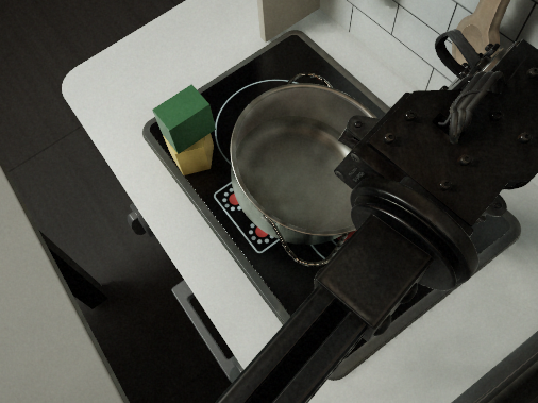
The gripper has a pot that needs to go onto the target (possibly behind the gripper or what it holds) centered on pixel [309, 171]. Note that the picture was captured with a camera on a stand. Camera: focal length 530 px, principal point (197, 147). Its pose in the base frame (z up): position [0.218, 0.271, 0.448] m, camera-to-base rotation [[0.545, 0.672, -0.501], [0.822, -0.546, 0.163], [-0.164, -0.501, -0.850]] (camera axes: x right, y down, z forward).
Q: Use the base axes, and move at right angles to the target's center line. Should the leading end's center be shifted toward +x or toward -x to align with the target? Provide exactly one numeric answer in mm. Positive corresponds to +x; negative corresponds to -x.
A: -9.9

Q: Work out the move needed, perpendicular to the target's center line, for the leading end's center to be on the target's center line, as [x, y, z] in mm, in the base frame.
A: [-9.9, 21.8, 0.0]

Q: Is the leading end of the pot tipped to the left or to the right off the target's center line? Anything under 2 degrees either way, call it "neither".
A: Left

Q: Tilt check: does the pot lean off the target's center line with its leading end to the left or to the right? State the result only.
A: Left

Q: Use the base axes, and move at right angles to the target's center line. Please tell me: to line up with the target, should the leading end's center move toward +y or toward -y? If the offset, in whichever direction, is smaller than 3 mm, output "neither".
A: +y

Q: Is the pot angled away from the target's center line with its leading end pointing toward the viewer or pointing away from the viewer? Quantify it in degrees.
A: Away, 3 degrees

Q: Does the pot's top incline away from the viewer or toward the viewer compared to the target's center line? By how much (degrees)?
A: Toward, 3 degrees

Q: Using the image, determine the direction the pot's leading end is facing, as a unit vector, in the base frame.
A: [-0.19, -0.15, -0.97]

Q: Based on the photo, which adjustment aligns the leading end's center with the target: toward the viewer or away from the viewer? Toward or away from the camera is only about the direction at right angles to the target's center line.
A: Away

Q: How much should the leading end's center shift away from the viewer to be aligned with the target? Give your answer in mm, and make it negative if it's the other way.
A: 21.6
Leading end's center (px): (296, 181)
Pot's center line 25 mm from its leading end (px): (304, 169)
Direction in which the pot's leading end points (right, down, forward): [-0.07, 0.44, 0.90]
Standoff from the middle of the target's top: 23.1 mm
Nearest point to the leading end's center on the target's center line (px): (310, 158)
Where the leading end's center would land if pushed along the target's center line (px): (296, 194)
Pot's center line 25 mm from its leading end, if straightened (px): (296, 167)
